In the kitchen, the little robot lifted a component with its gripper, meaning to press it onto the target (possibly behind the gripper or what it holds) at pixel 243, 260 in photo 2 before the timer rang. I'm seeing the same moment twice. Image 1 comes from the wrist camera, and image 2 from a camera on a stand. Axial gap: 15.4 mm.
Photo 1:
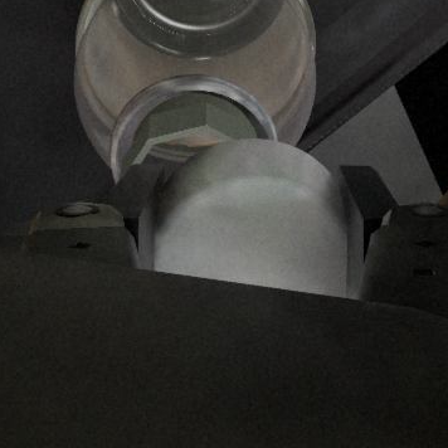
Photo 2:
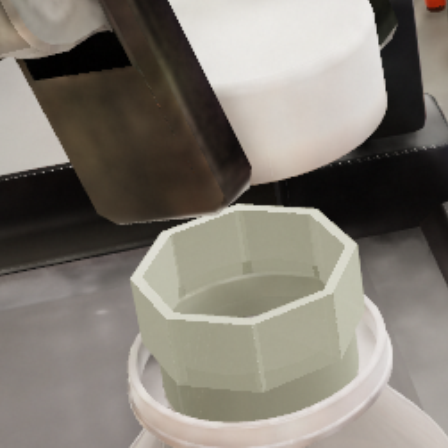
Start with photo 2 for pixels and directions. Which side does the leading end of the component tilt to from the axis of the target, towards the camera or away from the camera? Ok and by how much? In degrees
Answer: 1.1° away
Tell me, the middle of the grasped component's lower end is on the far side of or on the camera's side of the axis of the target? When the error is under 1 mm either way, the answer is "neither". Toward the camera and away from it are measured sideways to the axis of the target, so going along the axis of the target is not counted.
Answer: far side
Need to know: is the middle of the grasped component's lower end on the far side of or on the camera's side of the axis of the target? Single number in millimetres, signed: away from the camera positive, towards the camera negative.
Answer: 9.5
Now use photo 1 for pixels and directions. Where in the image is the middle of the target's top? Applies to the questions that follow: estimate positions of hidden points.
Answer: (195, 193)
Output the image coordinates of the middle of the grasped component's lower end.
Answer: (250, 226)
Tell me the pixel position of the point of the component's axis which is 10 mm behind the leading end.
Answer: (252, 260)
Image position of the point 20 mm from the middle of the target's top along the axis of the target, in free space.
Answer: (193, 255)
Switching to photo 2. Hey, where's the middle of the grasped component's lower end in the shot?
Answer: (253, 117)
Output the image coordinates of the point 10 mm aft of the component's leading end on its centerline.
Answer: (242, 48)
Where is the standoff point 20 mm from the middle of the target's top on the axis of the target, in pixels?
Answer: (221, 124)
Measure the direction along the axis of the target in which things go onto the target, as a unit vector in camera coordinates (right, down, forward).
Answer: [0.09, 0.87, 0.48]
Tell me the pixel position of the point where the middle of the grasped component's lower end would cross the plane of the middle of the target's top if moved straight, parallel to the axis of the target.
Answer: (268, 218)
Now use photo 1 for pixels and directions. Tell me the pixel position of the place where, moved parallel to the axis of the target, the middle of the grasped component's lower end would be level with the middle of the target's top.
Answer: (247, 180)
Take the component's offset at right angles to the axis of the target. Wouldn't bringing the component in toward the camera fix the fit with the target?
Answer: No
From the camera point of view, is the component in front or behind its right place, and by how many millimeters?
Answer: In front, 2.2 mm
